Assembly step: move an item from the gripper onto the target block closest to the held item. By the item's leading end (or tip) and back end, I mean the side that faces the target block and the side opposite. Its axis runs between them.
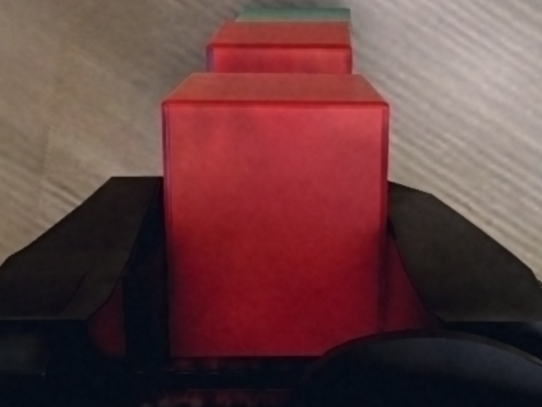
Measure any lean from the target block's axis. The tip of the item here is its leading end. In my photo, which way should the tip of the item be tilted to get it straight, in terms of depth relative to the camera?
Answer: Toward the camera
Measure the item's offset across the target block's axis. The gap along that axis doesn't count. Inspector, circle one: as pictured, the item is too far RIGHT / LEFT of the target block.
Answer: Right
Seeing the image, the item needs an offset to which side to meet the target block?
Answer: The left
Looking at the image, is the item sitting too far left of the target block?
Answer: No
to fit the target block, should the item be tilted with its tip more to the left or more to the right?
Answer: right
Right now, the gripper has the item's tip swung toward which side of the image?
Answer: Left
